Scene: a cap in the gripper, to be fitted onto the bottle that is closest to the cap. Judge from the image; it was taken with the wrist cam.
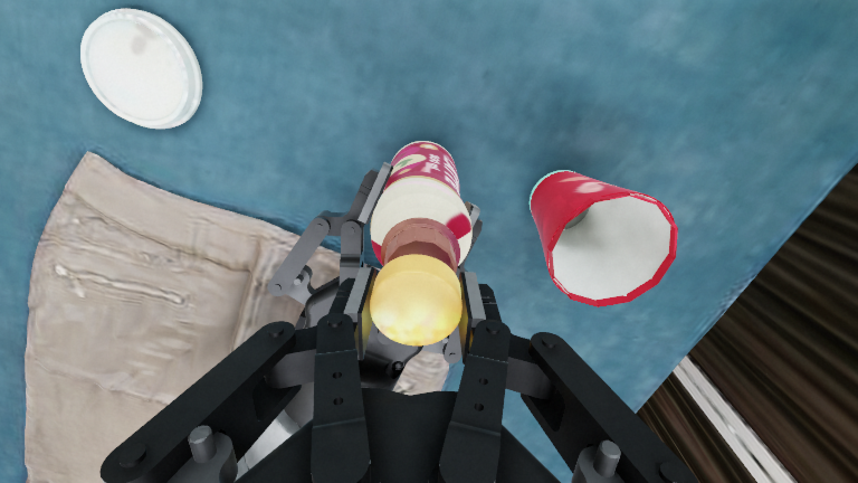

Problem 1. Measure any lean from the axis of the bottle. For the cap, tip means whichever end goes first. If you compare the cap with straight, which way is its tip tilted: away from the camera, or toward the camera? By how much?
Toward the camera, 3 degrees
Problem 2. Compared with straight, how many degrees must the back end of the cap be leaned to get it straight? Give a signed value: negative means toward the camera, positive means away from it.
-3°
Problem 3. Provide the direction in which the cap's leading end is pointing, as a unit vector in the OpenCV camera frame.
[0.01, -0.47, 0.88]
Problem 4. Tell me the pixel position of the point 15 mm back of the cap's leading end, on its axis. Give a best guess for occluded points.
(416, 309)
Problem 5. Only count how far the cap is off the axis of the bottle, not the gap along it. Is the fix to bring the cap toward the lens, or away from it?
Toward the lens, 8 mm.
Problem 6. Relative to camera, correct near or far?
Near
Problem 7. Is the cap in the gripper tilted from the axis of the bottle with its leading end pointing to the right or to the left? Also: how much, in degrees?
0°
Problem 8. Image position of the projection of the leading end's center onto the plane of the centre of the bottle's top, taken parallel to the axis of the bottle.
(418, 286)
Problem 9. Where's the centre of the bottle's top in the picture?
(419, 272)
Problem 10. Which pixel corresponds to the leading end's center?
(418, 289)
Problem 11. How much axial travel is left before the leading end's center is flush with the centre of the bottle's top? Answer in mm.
2 mm
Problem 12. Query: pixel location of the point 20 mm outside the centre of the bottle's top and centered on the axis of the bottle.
(418, 296)
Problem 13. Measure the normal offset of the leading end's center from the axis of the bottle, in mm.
8 mm
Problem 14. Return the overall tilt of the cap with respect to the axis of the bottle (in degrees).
3°
